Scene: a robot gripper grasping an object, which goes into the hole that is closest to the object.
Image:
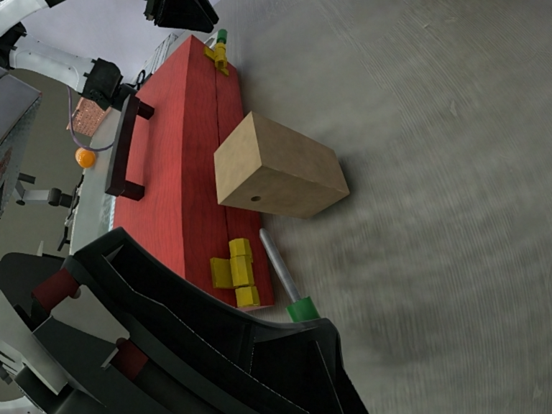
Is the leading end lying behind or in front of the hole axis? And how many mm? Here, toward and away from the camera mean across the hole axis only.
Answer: Behind, 4 mm
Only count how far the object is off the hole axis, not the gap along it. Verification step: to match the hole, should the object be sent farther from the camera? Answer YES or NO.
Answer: NO
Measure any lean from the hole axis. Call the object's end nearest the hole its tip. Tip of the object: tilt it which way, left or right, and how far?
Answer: 14.3° to the right
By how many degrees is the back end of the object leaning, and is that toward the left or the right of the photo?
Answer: 14.3°, toward the right.
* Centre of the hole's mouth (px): (256, 198)
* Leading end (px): (261, 229)
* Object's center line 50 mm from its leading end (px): (298, 304)
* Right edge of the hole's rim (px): (261, 197)
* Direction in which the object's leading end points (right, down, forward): [-0.42, -0.81, 0.41]
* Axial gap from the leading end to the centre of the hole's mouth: 19 mm
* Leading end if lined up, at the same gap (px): (260, 226)
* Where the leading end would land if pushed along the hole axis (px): (256, 201)
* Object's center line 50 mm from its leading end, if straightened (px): (277, 312)
